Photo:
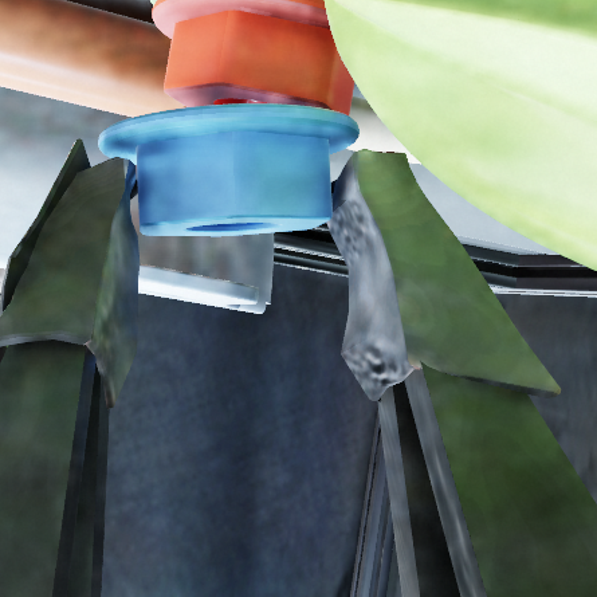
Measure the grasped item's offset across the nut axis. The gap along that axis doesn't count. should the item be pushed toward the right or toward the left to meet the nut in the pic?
toward the right

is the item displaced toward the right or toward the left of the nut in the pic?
toward the left

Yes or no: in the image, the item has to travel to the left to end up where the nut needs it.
No

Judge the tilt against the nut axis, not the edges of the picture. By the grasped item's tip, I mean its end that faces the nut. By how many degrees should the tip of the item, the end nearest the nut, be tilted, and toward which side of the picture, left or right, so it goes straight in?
12° to the right

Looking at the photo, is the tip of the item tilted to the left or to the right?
To the left.

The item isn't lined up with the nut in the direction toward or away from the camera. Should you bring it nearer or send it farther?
Farther

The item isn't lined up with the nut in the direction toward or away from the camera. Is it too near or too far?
Too near

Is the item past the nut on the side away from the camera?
No
